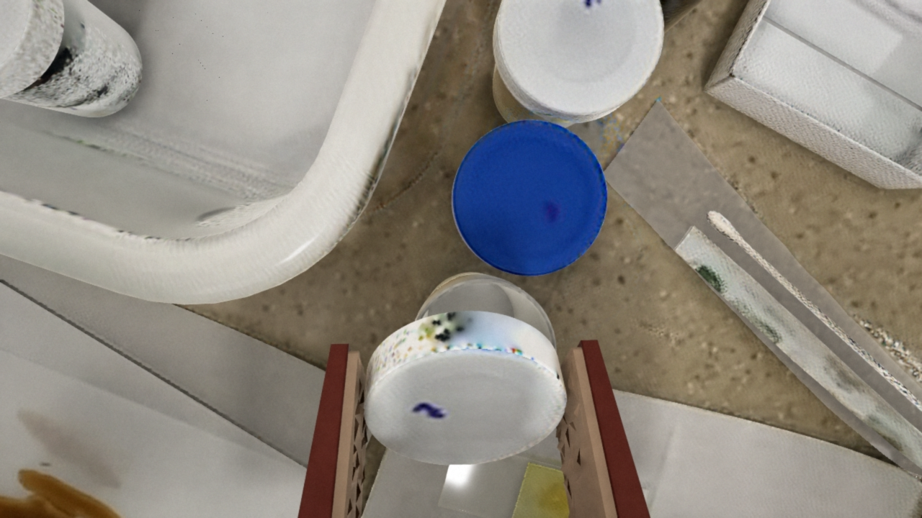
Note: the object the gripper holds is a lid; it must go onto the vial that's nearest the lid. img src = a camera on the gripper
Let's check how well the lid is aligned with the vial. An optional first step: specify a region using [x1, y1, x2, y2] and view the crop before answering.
[260, 138, 640, 518]
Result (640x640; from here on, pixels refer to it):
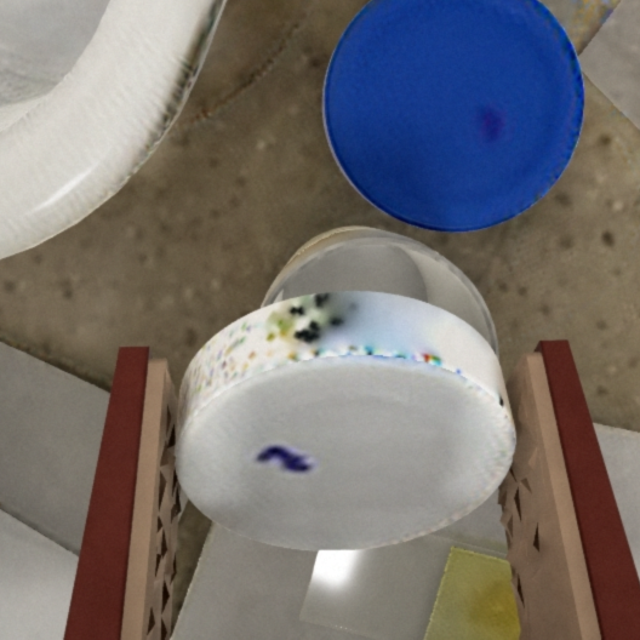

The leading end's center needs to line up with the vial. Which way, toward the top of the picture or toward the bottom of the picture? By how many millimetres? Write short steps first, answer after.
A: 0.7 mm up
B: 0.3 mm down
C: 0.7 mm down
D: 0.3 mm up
Leading end at (342, 402), vial at (375, 362)
Gap along the axis ≈ 17.9 mm
Pushed straight on, it lands at (336, 367)
Its miss has a component of 4.6 px toward the bottom of the picture
Scale that way ≈ 6.38 px/mm
Offset = 4.6 / 6.38 = 0.7 mm
Final answer: A

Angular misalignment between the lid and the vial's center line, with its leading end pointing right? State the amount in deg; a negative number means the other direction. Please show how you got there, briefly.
Leading end at (342, 402)
10 mm back along its center line: (347, 468)
If it were straight, that would be at (346, 426)
The difference has a component of 1.6 px right
At about 8.15 px/mm, that's 1.6 / 8.15 = 0.2 mm
Its rear end leans asin(0.2 / 10) = 1° that way, so its leading end points left
Final answer: -1

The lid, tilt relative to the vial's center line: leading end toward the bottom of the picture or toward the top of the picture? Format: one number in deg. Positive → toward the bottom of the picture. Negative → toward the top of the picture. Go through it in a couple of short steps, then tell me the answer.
Leading end at (342, 402)
10 mm back along its center line: (347, 468)
If it were straight, that would be at (346, 426)
The difference has a component of 47.0 px toward the bottom of the picture
At about 8.0 px/mm, that's 47.0 / 8.0 = 5.9 mm
Its rear end leans asin(5.9 / 10) = 36° that way, so its leading end points toward the top of the picture
Final answer: -36

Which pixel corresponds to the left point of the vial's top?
(248, 363)

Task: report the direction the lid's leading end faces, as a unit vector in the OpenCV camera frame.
[-0.06, -0.64, 0.77]

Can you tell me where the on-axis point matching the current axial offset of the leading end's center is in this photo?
(387, 396)
